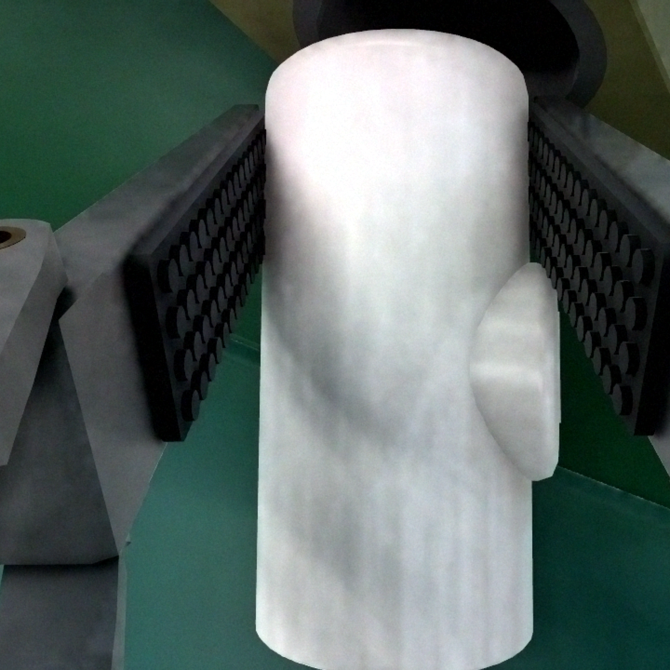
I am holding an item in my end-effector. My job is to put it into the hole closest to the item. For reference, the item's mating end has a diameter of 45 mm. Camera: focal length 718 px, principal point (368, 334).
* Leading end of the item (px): (395, 85)
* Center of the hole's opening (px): (444, 55)
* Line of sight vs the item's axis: 66.7°
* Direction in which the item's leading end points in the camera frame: [0.01, -1.00, 0.07]
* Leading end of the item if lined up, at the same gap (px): (434, 96)
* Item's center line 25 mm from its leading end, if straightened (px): (361, 214)
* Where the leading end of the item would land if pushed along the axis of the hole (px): (406, 44)

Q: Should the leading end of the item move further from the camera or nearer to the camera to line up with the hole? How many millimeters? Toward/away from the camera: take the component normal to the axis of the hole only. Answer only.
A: 0.3 mm further

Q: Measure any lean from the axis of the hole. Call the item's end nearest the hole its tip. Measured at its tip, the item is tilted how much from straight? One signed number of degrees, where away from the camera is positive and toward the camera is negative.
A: -8.5°

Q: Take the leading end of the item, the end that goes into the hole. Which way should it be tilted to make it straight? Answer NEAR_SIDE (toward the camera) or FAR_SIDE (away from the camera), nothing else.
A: FAR_SIDE

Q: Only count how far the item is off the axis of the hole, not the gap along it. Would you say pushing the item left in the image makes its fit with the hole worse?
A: Yes

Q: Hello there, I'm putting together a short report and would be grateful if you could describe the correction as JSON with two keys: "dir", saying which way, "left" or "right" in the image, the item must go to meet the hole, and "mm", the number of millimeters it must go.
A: {"dir": "right", "mm": 7.0}
